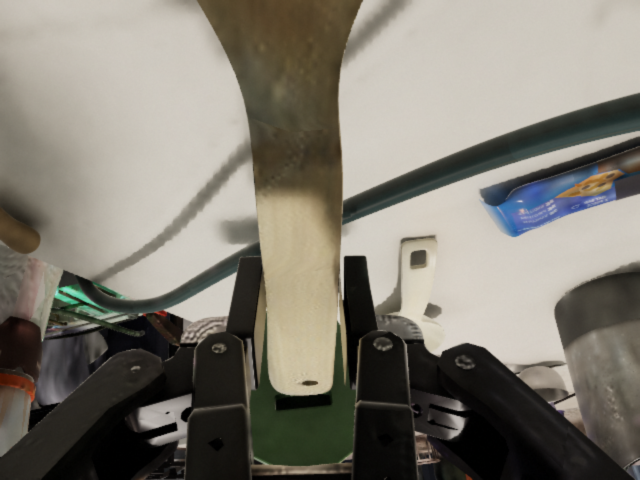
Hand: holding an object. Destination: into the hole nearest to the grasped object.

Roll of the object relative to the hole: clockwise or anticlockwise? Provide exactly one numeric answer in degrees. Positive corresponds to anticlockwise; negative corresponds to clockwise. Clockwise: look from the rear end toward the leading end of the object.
-5
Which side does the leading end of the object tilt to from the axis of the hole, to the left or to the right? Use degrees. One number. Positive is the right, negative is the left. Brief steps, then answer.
Leading end at (302, 389)
50 mm back along its center line: (300, 349)
If it were straight, that would be at (303, 363)
The difference has a component of 2.9 px to the left
At about 2.54 px/mm, that's 2.9 / 2.54 = 1.1 mm
Its rear end leans asin(1.1 / 50) = 1° that way, so its leading end points to the right
So: 1
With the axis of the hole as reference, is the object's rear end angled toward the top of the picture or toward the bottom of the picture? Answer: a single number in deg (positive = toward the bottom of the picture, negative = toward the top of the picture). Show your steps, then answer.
Leading end at (302, 389)
50 mm back along its center line: (300, 349)
If it were straight, that would be at (303, 363)
The difference has a component of 14.7 px toward the top of the picture
At about 2.51 px/mm, that's 14.7 / 2.51 = 5.9 mm
Its rear end leans asin(5.9 / 50) = 7° that way, so its leading end points toward the bottom of the picture
So: -7
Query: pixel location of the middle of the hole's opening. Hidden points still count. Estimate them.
(303, 398)
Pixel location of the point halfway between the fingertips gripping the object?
(301, 280)
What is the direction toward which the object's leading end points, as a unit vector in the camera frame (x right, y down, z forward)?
[-0.01, 0.56, 0.83]
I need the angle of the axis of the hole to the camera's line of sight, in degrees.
10
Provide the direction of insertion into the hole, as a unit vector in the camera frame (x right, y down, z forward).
[-0.03, 0.46, 0.89]
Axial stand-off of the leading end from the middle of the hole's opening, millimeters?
Hard to tell from nearly end-on: probably 3 to 33 mm. A look from the side would help.
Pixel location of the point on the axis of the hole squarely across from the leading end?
(303, 389)
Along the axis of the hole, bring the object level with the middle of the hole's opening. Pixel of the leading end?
(302, 399)
